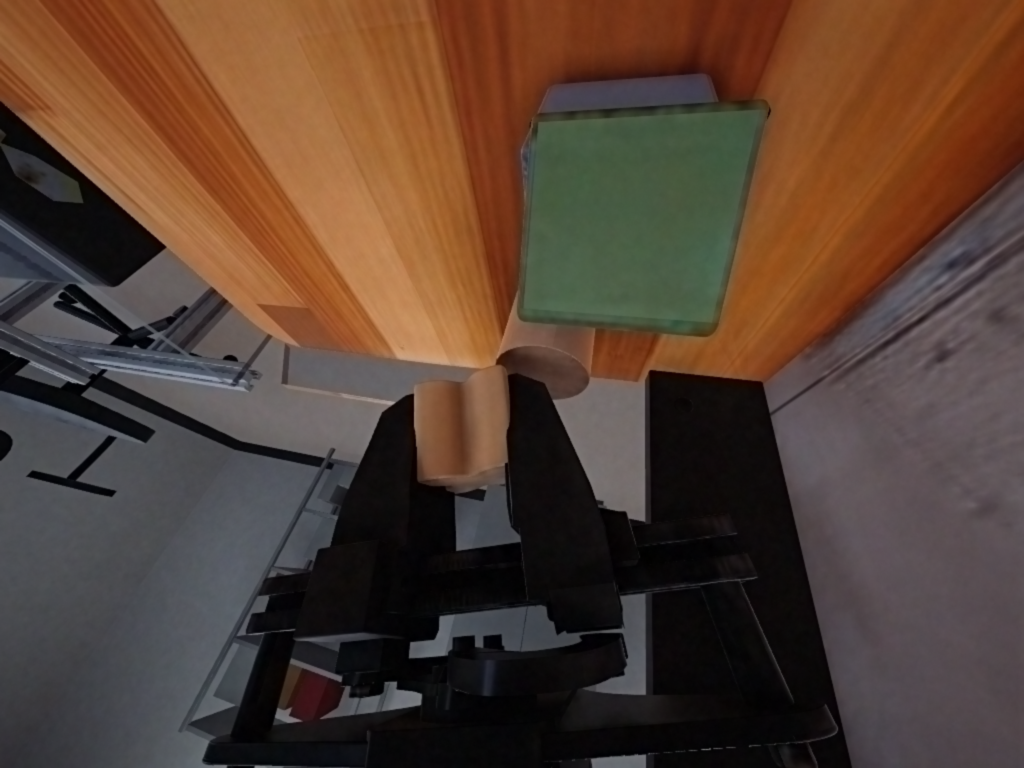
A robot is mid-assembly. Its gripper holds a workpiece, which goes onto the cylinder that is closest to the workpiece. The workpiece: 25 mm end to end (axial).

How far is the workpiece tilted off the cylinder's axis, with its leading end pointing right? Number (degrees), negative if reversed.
-20
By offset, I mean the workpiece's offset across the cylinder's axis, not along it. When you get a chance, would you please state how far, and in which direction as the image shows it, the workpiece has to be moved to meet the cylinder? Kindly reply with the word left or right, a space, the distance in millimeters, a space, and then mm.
right 18 mm
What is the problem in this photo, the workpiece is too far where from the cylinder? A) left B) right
A
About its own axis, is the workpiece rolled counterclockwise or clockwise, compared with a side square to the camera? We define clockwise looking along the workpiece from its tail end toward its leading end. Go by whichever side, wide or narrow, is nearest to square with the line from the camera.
counterclockwise
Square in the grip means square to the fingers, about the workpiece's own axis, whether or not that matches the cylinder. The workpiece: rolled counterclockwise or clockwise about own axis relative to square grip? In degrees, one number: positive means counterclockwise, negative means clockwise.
0
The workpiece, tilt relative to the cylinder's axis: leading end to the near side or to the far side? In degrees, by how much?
2° to the near side
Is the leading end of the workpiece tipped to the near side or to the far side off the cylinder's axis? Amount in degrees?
2° to the near side
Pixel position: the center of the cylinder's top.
(541,376)
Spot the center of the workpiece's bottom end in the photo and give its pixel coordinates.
(472,392)
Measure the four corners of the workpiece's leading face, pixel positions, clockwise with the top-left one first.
(411,383), (502,362), (522,399), (449,414)
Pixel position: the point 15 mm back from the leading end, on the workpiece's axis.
(476,442)
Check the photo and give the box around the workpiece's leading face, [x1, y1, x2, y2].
[411, 362, 522, 414]
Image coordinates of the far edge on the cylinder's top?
(531,397)
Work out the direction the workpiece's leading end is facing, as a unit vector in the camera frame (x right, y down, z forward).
[-0.12, -0.88, 0.45]
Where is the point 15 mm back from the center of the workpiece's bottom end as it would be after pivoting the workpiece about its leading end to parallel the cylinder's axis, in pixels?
(456,440)
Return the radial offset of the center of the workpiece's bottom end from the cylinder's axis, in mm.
18
